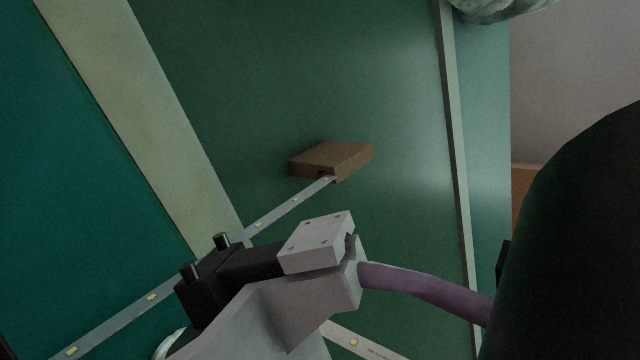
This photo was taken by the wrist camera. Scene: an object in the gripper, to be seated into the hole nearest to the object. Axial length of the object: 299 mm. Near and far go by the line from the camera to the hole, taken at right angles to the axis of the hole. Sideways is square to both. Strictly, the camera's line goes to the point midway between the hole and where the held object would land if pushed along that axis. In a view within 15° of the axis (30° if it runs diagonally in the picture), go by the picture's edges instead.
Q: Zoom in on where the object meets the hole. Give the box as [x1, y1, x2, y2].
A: [280, 150, 380, 250]
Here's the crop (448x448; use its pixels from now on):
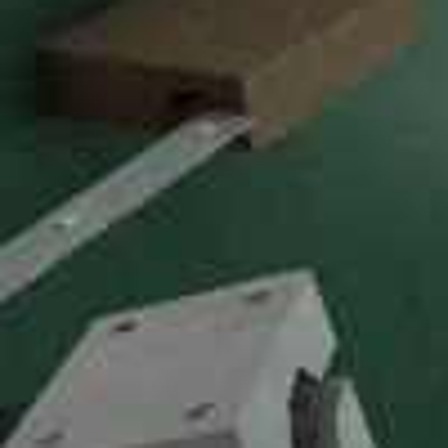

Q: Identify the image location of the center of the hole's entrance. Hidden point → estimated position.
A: (196, 103)

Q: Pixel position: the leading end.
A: (230, 117)

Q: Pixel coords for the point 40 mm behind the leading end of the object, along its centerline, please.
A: (65, 218)

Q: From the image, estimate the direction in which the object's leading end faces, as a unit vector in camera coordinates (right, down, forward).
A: [0.62, -0.38, 0.68]

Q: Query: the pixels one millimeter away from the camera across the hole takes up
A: 4.2

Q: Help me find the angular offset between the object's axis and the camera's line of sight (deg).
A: 45 deg

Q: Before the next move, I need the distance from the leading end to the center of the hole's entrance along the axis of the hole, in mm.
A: 0 mm

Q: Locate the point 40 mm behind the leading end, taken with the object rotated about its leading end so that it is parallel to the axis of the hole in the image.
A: (67, 220)

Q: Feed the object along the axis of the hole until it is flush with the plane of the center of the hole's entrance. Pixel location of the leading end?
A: (231, 116)

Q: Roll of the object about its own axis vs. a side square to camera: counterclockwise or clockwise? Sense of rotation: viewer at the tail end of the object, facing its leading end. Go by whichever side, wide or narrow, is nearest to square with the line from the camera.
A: clockwise

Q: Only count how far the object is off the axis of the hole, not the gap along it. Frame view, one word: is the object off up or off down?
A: down

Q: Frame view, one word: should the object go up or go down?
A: up

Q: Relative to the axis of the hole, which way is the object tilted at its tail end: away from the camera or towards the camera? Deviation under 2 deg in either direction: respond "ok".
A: ok

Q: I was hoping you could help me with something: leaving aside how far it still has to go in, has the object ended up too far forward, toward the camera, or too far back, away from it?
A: forward

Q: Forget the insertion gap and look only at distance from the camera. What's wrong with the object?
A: Too close to the camera.

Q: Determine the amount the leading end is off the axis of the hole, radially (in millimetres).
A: 7 mm
